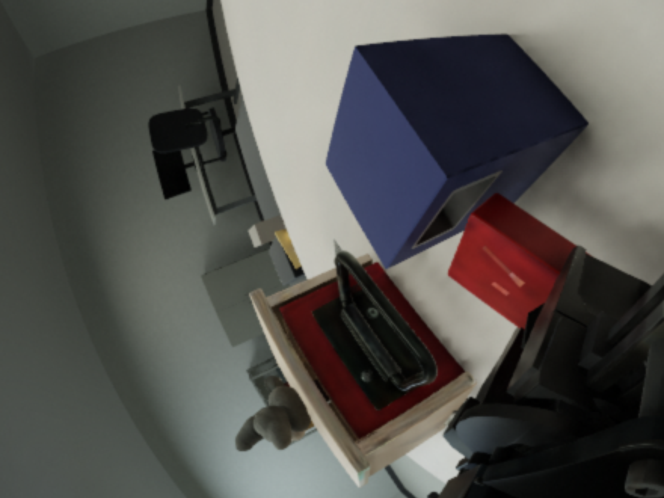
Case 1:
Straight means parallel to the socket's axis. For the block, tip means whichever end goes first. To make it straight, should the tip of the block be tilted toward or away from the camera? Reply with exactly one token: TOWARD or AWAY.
TOWARD

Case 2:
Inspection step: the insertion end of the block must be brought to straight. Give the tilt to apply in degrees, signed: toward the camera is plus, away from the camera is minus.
3°

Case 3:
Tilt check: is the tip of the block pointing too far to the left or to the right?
left

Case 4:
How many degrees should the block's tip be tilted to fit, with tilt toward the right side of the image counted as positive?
19°
